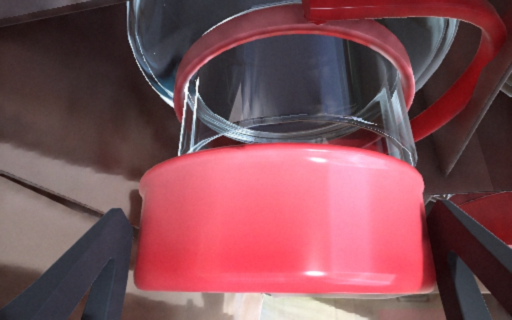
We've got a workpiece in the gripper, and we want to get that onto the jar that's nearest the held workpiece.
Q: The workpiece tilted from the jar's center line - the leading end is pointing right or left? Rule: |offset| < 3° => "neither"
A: neither

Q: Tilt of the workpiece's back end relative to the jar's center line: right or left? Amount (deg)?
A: 0°

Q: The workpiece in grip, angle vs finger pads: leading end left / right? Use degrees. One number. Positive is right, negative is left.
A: +1

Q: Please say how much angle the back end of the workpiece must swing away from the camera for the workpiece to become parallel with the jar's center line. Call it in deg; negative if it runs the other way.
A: -4

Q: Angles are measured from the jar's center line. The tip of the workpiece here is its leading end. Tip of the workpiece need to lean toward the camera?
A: No

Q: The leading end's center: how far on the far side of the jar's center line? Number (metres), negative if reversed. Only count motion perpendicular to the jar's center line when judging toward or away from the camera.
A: -0.0022

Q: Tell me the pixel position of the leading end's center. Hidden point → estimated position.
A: [277, 195]

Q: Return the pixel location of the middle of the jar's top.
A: [292, 180]

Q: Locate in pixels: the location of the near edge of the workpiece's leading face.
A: [271, 141]

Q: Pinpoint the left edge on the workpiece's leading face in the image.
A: [150, 197]

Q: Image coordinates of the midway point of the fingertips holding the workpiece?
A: [276, 214]

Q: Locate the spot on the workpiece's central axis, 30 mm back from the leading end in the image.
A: [278, 271]

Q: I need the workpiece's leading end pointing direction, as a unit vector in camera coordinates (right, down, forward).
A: [0.01, -0.93, 0.36]

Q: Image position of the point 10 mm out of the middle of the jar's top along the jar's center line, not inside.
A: [293, 202]

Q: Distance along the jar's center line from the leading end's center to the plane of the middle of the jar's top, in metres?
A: 0.0078 m

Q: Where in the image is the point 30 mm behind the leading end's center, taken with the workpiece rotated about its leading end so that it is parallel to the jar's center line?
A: [279, 271]

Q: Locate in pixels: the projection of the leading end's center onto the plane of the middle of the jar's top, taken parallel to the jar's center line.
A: [277, 178]
